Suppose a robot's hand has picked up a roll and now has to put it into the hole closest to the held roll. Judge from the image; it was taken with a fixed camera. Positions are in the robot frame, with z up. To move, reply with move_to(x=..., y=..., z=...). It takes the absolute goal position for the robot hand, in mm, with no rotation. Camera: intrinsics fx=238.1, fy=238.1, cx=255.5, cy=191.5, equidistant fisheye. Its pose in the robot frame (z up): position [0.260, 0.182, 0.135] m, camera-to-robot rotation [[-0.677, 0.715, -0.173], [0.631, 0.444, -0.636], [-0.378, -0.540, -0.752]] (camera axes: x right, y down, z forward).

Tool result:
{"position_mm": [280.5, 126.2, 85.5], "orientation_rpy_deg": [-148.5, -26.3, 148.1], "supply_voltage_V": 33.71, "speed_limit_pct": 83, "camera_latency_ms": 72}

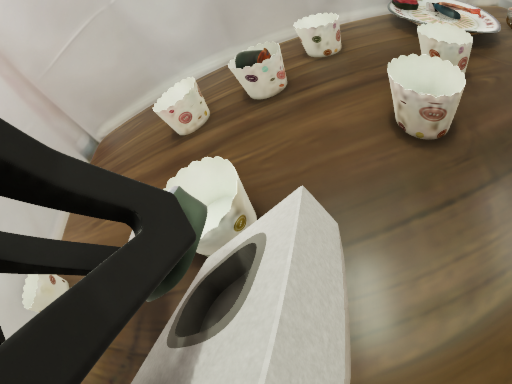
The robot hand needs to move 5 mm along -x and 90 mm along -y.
move_to(x=275.5, y=36.2, z=85.5)

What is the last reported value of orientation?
[-148.5, -26.3, 148.1]
